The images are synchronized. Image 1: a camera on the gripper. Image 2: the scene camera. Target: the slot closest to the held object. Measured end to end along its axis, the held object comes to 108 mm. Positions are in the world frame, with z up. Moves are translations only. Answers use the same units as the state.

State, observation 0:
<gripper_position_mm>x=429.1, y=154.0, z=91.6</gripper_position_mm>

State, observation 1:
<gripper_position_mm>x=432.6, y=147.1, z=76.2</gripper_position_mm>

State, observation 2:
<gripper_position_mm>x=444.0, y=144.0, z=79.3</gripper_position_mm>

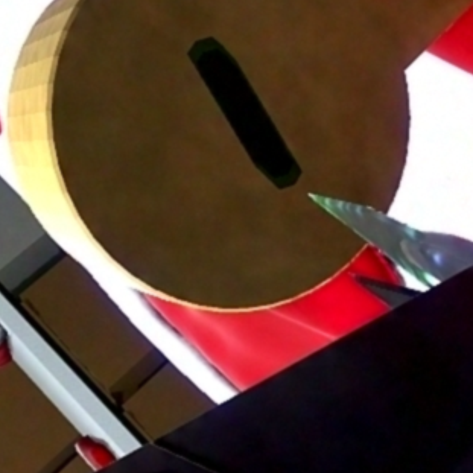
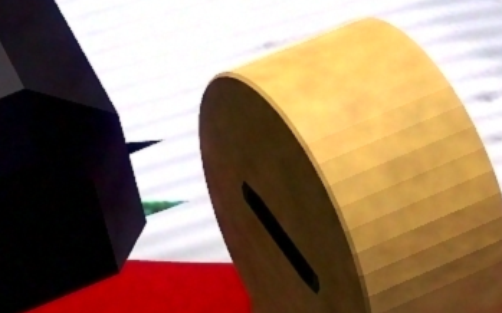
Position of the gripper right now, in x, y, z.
x=444.0, y=144.0, z=79.3
